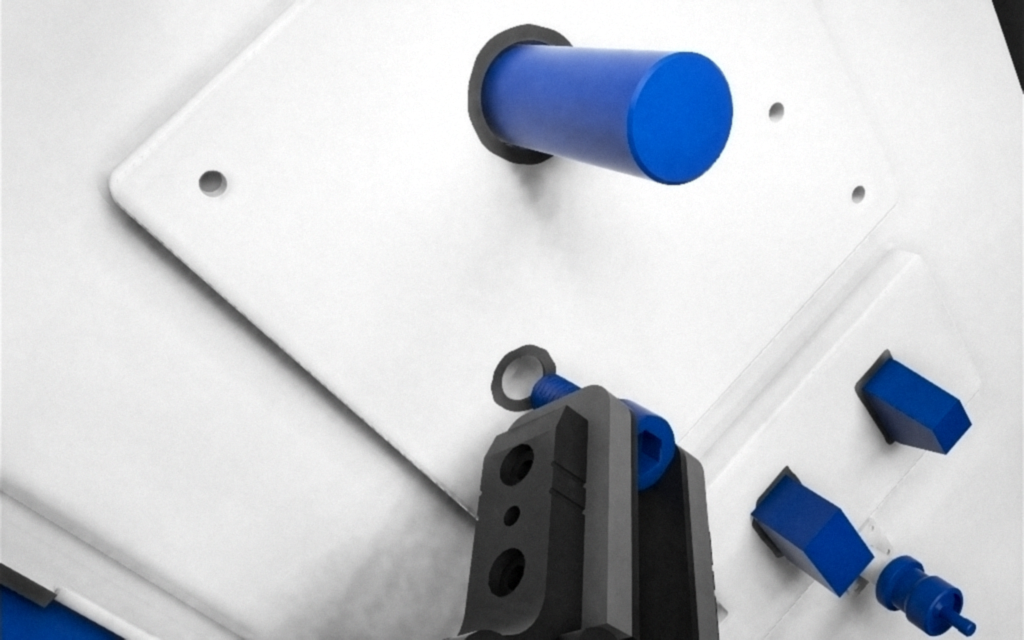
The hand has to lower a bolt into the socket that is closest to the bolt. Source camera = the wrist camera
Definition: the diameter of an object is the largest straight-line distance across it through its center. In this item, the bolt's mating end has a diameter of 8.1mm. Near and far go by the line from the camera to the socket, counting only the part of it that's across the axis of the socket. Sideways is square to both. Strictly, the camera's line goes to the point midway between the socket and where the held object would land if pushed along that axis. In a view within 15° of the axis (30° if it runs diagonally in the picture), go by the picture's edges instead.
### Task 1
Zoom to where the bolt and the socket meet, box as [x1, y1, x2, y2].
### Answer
[480, 330, 620, 470]
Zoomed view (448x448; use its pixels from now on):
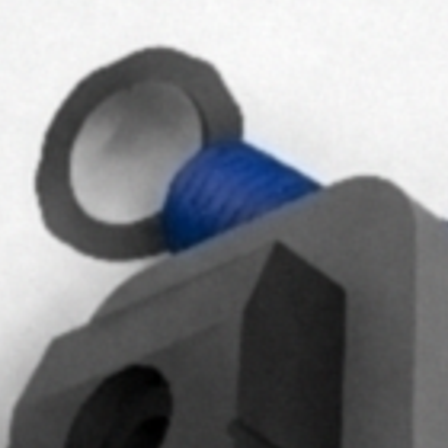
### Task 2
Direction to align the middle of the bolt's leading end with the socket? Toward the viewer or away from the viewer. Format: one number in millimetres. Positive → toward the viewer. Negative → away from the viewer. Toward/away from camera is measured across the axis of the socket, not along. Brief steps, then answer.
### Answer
Leading end at (221, 208), socket at (140, 156)
Gap along the axis ≈ 1.1 mm
Pushed straight in, it lands at (212, 201)
Its miss has a component of 84.6 px away from the viewer
Scale that way ≈ 14.35 px/mm
Offset = 84.6 / 14.35 = 5.9 mm
=> 5.9
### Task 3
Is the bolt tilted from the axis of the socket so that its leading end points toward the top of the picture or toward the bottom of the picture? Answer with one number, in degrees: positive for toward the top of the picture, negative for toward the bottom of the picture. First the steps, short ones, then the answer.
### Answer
Leading end at (221, 208)
10 mm back along its center line: (316, 268)
If it were straight, that would be at (311, 276)
The difference has a component of 9.9 px toward the top of the picture
At about 18.64 px/mm, that's 9.9 / 18.64 = 0.5 mm
Its tail end leans asin(0.5 / 10) = 3° that way, so its leading end points toward the bottom of the picture
=> -3
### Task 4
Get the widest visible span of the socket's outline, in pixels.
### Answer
158
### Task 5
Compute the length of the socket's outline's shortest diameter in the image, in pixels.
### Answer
129
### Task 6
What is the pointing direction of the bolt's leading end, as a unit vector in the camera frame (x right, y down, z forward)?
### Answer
[-0.47, -0.24, 0.85]
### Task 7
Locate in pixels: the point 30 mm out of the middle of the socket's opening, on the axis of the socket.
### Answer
(435, 379)
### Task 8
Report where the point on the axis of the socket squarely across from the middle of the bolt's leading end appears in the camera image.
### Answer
(149, 163)
